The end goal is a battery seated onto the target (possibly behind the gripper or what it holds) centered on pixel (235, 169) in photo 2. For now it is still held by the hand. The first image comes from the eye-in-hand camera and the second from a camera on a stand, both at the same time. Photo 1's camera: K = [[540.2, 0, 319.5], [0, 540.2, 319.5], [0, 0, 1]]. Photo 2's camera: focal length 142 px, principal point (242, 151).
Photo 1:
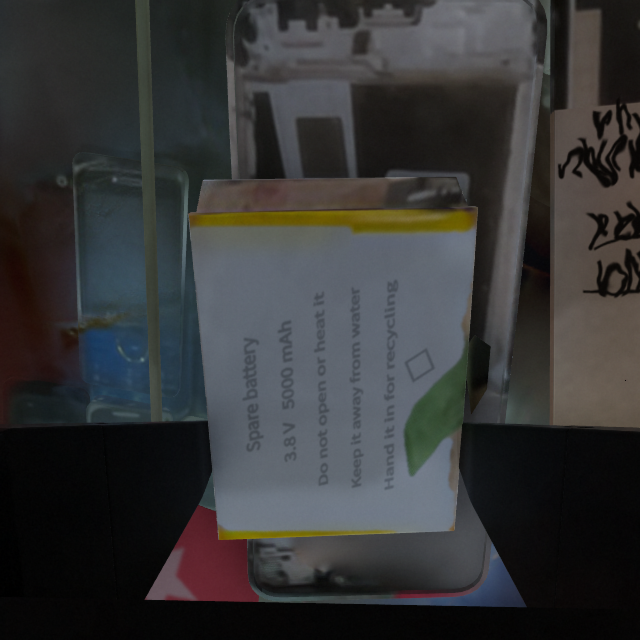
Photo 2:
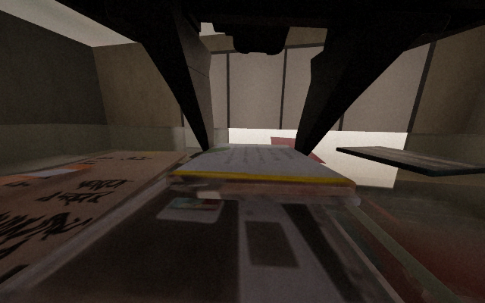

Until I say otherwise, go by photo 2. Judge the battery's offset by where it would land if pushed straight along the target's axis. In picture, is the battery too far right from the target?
Yes

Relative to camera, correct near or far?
Near

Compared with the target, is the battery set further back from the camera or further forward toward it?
Further back

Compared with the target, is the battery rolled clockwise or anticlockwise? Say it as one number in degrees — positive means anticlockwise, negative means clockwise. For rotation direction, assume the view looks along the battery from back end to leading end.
1

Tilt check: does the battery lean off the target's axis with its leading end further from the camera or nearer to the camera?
nearer

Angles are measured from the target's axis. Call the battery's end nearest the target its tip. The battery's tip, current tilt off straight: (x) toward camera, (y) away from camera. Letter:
x

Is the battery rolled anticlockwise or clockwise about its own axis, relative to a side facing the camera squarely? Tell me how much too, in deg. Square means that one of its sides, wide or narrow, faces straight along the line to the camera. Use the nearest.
anticlockwise, 2°
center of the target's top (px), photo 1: (377, 343)
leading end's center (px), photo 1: (334, 371)
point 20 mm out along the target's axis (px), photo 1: (389, 374)
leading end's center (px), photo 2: (253, 161)
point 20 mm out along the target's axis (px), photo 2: (235, 133)
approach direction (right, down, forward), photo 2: [-0.01, 0.97, 0.23]
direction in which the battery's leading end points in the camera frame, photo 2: [-0.02, 0.98, 0.19]
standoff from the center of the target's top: 0.32 cm
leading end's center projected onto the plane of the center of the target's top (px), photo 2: (253, 166)
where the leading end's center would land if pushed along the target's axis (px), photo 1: (334, 366)

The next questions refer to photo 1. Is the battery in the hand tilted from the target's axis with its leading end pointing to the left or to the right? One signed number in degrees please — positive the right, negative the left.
1

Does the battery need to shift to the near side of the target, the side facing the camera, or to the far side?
near

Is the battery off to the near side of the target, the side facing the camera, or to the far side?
far
